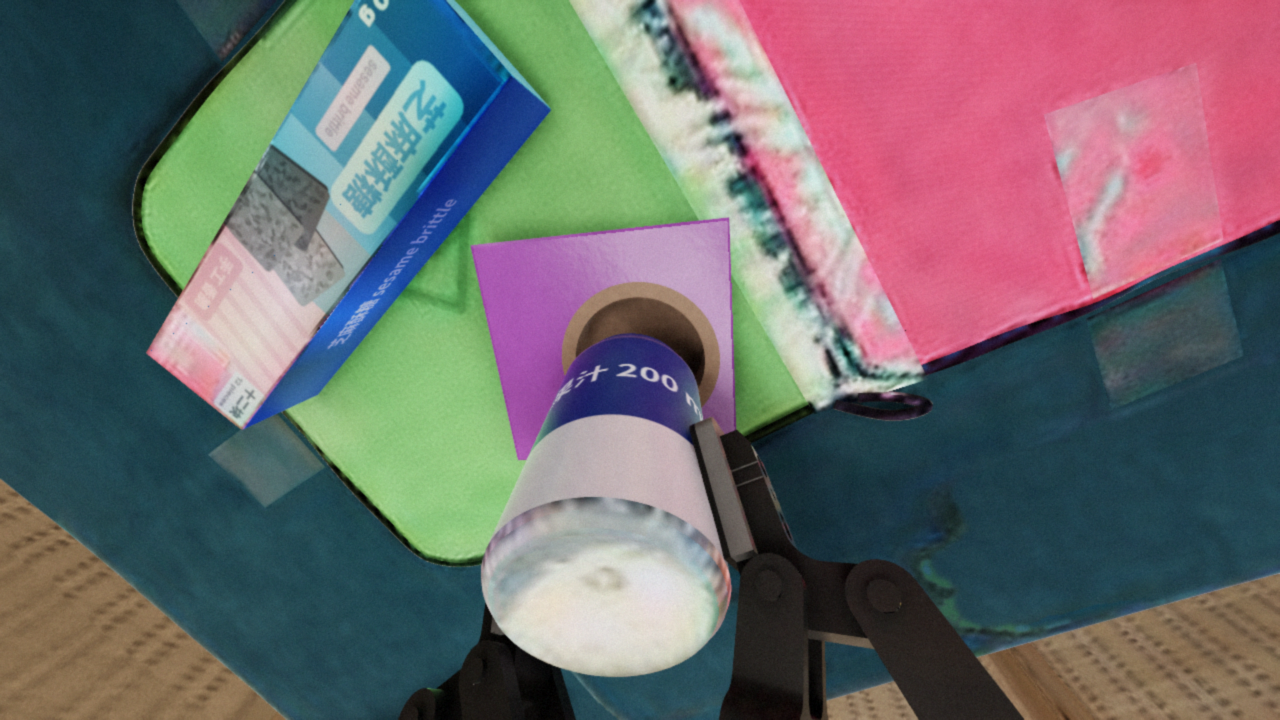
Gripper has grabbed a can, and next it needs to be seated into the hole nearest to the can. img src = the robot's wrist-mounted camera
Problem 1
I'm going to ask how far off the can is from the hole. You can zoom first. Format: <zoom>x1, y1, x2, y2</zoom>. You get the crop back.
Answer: <zoom>330, 180, 870, 720</zoom>
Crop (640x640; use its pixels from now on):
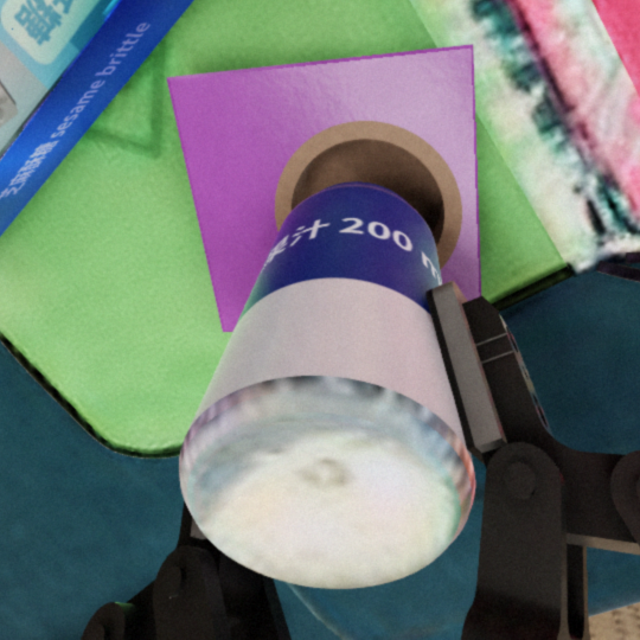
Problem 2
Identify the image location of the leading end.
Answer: (357, 243)
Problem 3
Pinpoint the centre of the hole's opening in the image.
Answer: (366, 215)
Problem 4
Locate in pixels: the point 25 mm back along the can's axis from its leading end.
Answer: (352, 281)
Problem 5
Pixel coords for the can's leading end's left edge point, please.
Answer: (293, 225)
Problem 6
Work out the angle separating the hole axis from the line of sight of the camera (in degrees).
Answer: 19.7
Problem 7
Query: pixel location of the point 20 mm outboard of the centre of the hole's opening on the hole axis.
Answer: (360, 234)
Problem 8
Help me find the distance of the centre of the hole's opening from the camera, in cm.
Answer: 18.4 cm
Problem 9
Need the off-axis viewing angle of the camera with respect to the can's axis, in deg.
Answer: 29.3
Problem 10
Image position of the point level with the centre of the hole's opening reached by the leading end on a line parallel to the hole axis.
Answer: (360, 234)
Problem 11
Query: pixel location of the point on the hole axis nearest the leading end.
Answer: (363, 224)
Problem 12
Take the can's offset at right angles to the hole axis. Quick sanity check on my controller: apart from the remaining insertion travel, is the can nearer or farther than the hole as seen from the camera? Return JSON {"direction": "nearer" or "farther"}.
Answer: {"direction": "farther"}
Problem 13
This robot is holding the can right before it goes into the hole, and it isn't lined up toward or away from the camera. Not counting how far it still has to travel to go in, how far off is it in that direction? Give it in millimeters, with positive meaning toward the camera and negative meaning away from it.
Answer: -7.9 mm
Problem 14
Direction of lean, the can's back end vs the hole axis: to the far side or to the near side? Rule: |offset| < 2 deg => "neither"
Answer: far side
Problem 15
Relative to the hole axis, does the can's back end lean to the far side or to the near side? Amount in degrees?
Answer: 5.7 deg to the far side
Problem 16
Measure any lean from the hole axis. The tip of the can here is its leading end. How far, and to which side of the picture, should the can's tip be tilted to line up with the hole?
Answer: 5.3° to the right
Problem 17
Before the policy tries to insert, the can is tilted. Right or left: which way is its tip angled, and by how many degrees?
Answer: Left, 5.3 degrees
